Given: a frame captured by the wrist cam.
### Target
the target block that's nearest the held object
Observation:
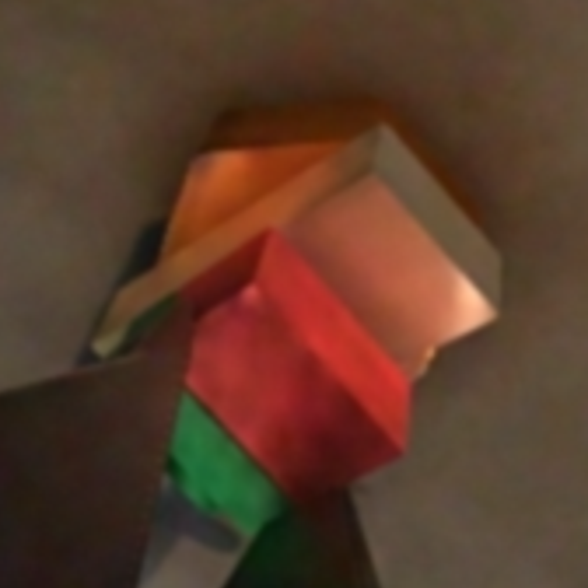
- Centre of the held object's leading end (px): (269, 349)
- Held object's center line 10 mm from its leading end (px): (257, 391)
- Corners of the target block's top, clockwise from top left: (85, 346), (372, 169), (504, 318), (207, 464)

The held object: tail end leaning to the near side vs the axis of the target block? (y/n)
Yes

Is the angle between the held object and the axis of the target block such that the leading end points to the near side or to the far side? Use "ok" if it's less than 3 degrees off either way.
Far side
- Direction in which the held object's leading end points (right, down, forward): [0.21, -0.41, 0.89]

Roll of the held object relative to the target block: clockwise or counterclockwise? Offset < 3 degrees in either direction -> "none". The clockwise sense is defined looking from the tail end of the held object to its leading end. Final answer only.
none
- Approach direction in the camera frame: [0.24, -0.50, 0.83]
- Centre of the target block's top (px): (280, 333)
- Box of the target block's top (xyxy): [85, 169, 504, 464]
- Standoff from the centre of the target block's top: 4.2 mm
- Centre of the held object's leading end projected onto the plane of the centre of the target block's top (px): (275, 331)

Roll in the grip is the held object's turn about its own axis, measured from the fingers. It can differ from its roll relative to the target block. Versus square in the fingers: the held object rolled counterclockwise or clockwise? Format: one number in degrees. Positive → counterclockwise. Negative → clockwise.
0
